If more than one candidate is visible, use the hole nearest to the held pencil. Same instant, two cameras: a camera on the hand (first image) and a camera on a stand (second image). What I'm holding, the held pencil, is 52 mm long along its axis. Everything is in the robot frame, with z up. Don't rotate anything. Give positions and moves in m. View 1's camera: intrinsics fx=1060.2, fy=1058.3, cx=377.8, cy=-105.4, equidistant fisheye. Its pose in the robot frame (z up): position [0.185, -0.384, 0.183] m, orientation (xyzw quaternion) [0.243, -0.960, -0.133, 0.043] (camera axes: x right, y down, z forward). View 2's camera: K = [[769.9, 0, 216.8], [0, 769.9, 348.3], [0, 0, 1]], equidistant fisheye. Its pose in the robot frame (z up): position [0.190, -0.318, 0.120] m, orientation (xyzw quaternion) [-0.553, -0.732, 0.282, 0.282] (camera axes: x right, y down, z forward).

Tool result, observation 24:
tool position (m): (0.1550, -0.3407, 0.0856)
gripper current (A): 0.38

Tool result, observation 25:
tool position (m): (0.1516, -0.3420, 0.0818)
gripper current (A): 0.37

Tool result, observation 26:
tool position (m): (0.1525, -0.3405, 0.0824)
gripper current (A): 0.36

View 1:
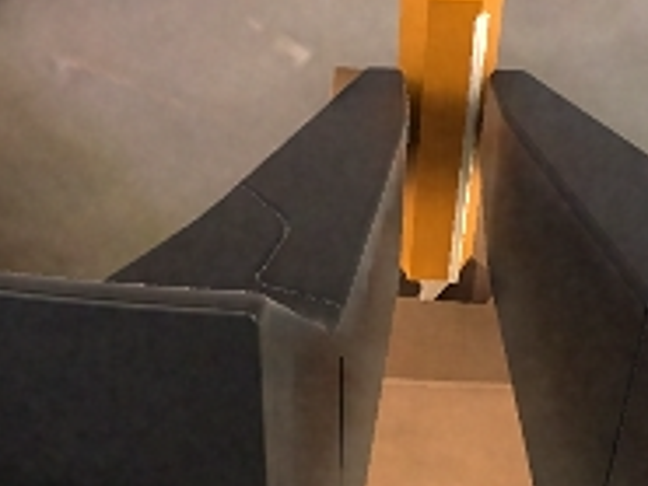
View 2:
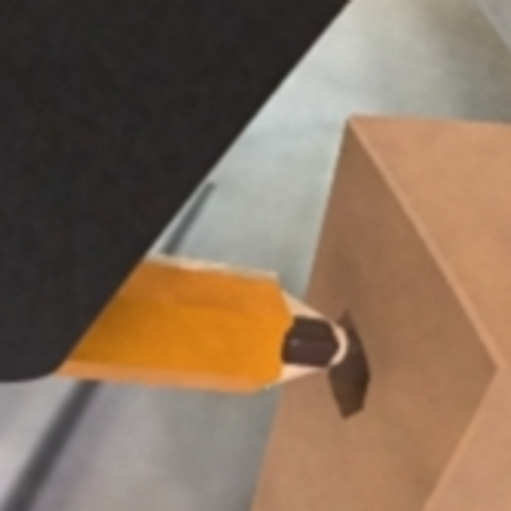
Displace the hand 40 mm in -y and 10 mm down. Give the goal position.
(0.1525, -0.3805, 0.0724)
